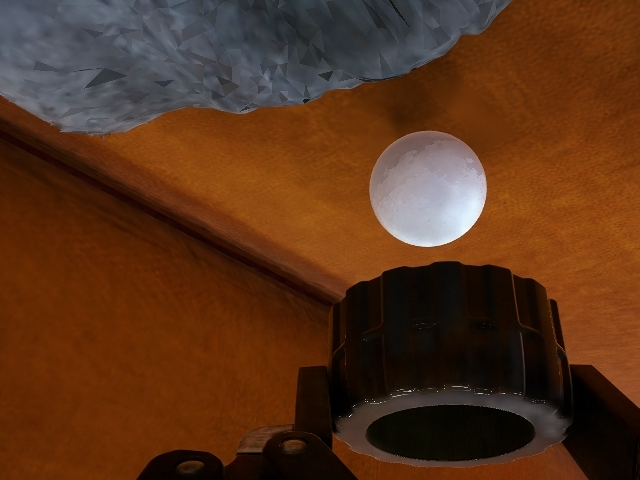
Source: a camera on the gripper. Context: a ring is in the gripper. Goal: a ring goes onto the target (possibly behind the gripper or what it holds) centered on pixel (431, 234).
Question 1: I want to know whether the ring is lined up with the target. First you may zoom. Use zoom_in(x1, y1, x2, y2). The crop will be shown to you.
zoom_in(200, 140, 530, 470)
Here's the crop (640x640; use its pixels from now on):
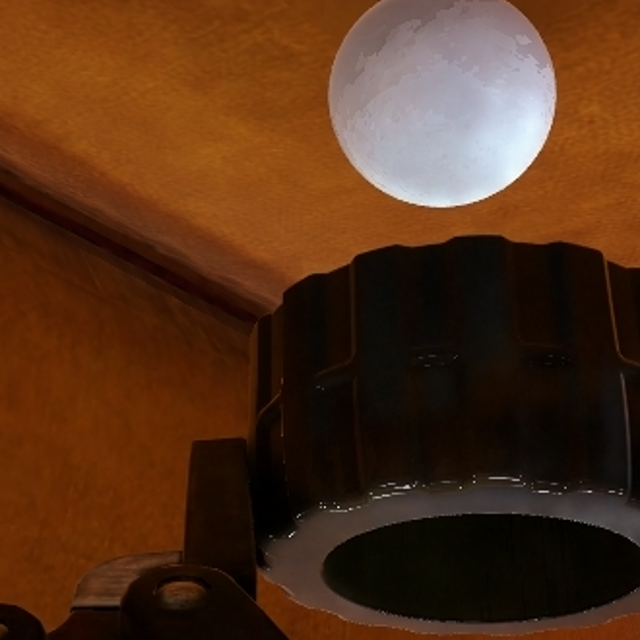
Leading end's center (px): (465, 352)
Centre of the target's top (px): (448, 184)
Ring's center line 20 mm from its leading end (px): (475, 486)
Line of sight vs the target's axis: 54°
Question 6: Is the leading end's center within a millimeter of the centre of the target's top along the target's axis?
No
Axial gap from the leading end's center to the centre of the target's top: 31.4 mm
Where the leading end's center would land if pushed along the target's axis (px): (449, 174)
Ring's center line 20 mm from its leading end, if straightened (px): (477, 486)
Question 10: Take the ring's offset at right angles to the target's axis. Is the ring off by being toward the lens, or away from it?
Toward the lens, 2.6 mm.
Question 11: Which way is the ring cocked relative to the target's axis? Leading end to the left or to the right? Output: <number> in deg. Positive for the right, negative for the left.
0
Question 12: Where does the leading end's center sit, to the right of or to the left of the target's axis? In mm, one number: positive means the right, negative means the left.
0.4
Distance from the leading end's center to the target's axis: 2.6 mm
